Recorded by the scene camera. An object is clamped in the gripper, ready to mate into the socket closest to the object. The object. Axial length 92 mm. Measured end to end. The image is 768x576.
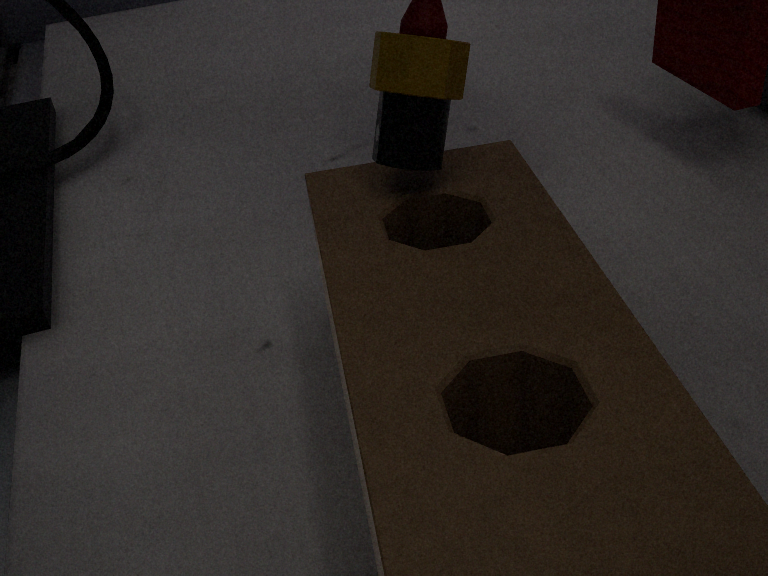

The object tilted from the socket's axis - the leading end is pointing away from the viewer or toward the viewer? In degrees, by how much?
19 degrees toward
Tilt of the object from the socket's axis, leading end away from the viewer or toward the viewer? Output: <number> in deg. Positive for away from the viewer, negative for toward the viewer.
-19
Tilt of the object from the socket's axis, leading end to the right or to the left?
Left
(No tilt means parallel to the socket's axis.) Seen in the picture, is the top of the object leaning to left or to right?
right
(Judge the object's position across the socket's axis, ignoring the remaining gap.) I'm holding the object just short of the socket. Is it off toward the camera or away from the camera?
It's off away from the camera.
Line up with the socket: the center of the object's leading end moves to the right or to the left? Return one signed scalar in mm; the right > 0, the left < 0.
+6.1
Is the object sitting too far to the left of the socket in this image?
Yes
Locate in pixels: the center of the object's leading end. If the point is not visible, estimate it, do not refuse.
(406, 165)
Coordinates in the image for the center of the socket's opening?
(435, 217)
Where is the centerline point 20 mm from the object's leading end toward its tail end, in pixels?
(416, 80)
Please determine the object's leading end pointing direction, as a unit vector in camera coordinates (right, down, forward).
[-0.12, 0.95, 0.28]
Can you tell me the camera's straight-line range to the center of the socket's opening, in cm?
19.3 cm
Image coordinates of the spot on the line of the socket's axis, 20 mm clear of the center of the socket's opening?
(430, 138)
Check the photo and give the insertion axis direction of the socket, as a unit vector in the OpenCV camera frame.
[0.09, 0.81, 0.58]
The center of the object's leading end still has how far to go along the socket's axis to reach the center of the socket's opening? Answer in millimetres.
6.5 mm
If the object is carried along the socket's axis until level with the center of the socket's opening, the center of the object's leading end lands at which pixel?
(408, 188)
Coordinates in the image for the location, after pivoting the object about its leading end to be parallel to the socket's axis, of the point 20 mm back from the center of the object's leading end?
(399, 86)
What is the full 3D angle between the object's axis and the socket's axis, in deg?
23
